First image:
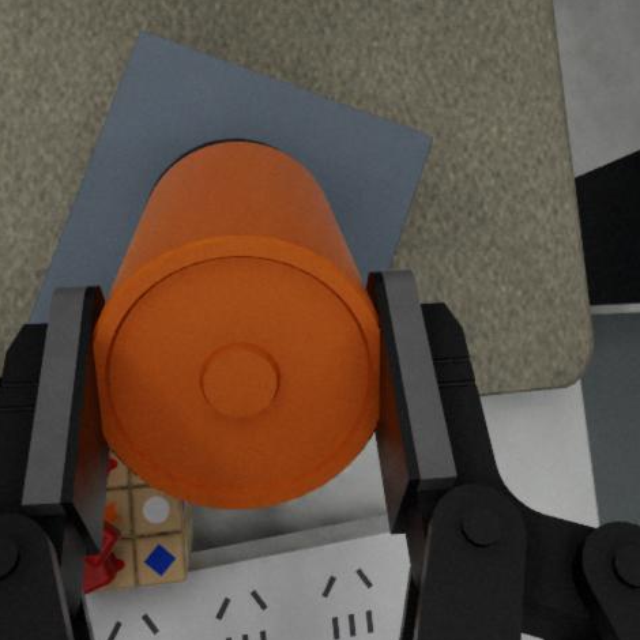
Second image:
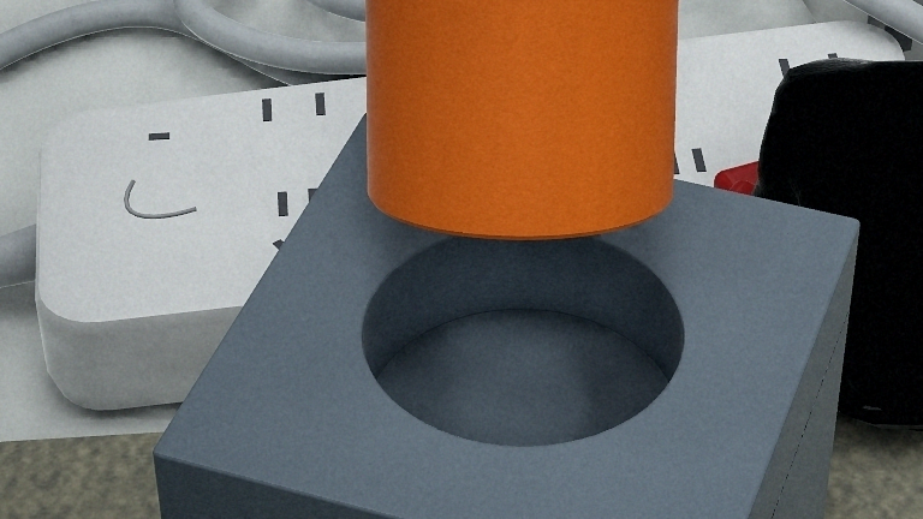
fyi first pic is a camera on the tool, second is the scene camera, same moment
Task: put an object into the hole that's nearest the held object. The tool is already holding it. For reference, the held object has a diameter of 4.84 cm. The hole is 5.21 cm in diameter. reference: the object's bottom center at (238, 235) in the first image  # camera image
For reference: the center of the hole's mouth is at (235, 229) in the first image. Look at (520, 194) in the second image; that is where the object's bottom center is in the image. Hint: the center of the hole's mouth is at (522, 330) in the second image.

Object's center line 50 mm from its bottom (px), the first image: (239, 309)
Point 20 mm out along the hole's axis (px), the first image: (236, 219)
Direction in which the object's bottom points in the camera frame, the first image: [-0.07, -0.31, 0.95]
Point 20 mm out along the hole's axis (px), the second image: (523, 238)
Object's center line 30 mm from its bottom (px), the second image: (521, 9)
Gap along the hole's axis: 25 mm
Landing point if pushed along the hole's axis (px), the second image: (519, 310)
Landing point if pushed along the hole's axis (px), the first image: (237, 245)
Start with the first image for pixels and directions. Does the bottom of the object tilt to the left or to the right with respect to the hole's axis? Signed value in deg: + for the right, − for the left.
0.3
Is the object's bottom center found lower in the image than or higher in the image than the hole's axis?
Lower
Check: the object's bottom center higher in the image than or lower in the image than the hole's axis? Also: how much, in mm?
Lower, 5 mm
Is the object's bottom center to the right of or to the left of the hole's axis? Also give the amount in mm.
Right, 1 mm
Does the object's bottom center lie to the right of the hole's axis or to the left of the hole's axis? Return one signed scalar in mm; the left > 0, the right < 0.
-1
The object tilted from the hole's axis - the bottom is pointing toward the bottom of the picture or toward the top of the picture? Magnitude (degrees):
Up, 23.3 degrees
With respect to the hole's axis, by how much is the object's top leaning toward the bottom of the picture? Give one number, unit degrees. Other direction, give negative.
23.3
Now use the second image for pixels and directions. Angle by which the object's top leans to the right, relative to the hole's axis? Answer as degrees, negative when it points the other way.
0.1
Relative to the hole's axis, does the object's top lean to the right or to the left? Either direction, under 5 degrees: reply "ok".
ok
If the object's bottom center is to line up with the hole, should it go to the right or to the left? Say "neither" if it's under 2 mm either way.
neither
